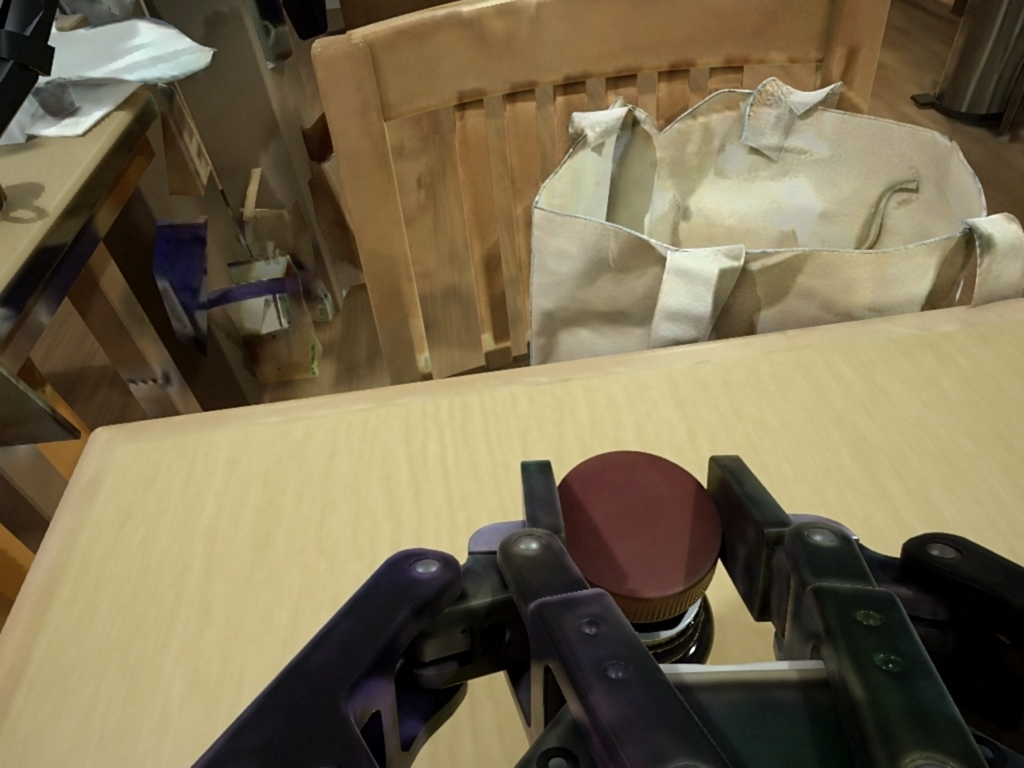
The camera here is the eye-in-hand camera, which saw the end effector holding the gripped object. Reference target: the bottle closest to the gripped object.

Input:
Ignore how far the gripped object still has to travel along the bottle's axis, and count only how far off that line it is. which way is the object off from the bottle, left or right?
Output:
left
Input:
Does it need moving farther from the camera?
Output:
Yes.
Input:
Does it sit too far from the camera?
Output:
No.
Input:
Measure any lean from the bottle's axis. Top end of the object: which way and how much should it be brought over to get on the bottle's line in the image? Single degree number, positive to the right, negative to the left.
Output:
-5°
